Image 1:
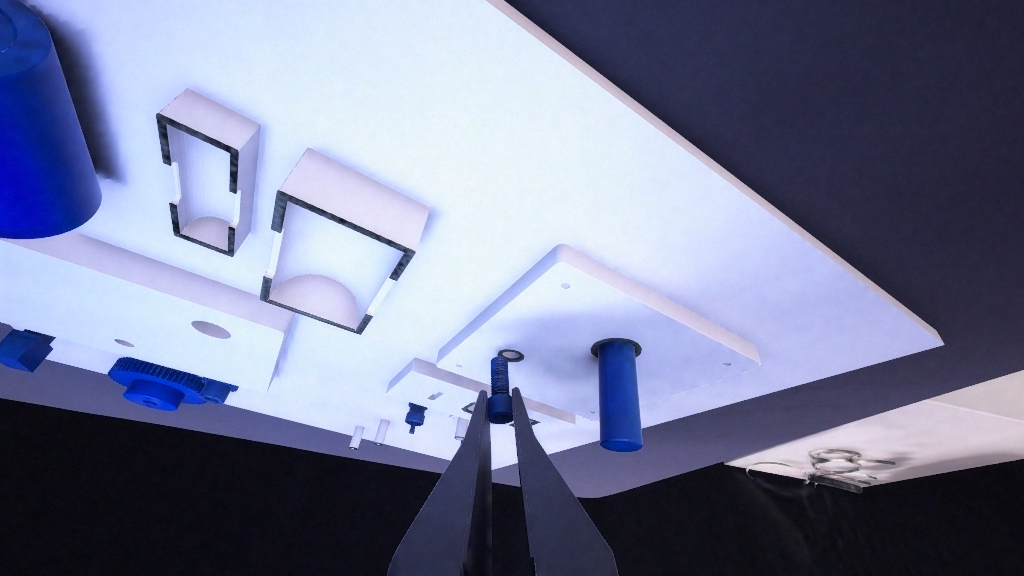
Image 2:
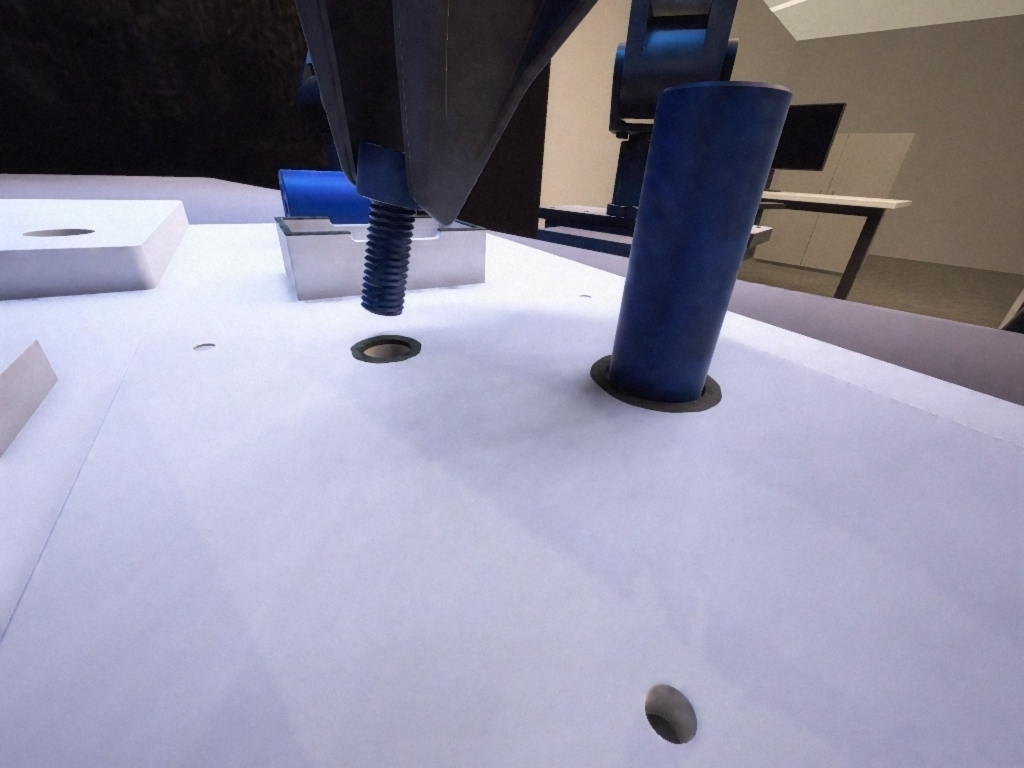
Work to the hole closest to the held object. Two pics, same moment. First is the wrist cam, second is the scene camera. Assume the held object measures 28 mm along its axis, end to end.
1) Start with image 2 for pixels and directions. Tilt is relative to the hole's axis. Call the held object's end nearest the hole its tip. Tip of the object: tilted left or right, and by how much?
Left by 11°
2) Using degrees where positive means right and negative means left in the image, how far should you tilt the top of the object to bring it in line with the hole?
-11°
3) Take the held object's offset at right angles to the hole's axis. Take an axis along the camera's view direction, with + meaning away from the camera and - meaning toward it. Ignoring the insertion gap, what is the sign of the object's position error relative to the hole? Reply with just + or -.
+
